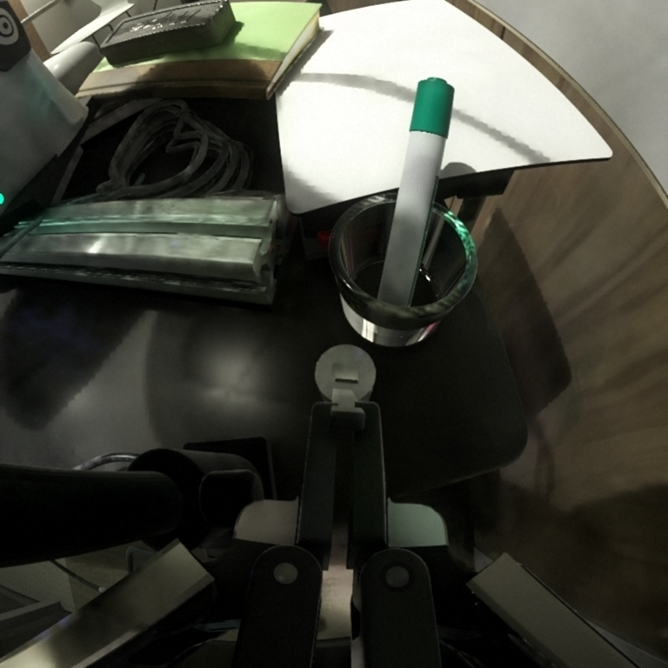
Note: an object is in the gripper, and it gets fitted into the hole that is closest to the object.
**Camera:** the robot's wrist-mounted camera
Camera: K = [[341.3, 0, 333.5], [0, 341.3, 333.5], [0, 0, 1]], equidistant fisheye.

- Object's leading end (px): (342, 394)
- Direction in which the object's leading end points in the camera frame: [0.00, 0.08, 1.00]
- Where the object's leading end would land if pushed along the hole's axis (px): (342, 396)
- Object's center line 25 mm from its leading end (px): (343, 402)
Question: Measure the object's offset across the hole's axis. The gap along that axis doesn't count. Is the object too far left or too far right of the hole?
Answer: left
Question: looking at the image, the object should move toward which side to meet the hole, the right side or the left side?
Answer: the right side
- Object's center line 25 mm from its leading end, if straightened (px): (340, 380)
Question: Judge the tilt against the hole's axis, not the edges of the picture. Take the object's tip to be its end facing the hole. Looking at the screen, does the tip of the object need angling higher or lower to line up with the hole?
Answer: Lower
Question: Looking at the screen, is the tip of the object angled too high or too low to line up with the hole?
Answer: Too high
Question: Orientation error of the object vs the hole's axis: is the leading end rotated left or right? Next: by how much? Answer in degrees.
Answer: 2 degrees left
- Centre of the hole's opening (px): (345, 373)
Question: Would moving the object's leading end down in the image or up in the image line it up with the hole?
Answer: Up
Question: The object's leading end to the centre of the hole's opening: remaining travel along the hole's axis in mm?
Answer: Can't tell exactly when looking along the axis: about 0 to 9 mm. A side view would settle it.
